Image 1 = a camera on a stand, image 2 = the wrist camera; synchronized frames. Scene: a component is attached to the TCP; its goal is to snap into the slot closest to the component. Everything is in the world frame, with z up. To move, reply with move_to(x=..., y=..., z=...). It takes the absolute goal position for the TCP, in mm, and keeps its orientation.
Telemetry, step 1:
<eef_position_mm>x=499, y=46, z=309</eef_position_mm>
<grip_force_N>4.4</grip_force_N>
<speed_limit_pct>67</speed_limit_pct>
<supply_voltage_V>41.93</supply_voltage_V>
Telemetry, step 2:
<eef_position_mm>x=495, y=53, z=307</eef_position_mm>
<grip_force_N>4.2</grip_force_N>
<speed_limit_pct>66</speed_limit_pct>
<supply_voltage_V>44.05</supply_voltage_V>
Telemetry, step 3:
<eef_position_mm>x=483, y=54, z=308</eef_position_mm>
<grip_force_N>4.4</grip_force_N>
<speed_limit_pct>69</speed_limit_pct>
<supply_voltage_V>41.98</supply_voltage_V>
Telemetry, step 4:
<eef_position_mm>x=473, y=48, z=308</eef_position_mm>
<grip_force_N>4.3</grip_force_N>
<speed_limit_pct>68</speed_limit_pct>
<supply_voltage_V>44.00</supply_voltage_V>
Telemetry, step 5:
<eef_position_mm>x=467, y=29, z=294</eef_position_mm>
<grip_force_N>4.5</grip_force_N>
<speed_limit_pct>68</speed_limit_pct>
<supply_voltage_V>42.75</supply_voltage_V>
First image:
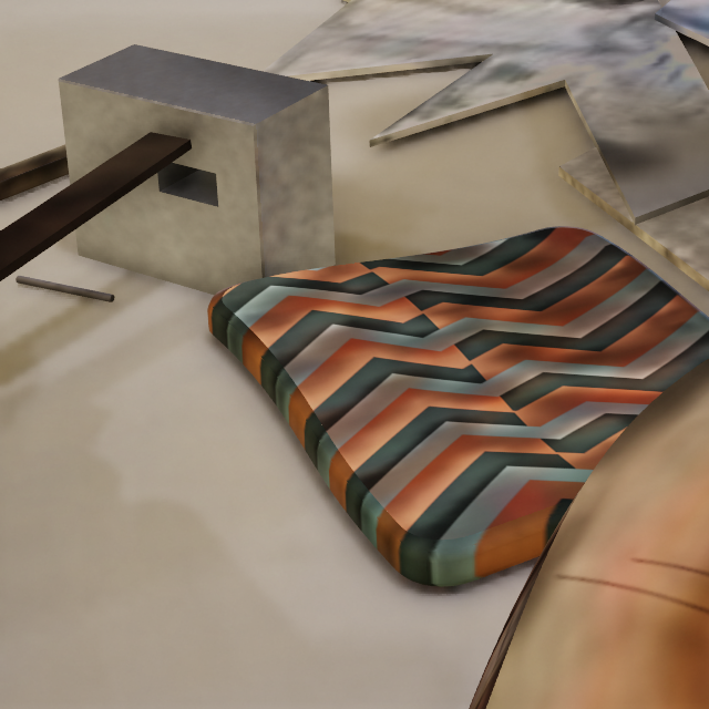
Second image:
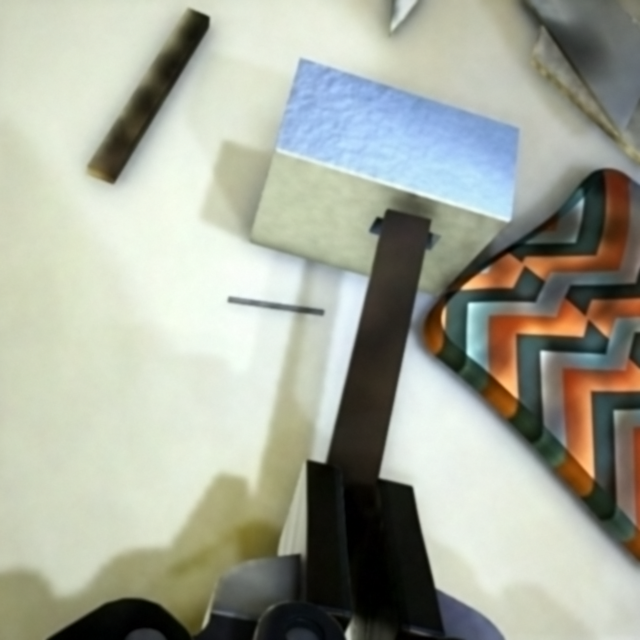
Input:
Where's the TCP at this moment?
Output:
x=467, y=29, z=294
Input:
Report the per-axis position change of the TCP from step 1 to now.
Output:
x=-32, y=-17, z=-15
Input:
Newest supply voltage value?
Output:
42.75 V
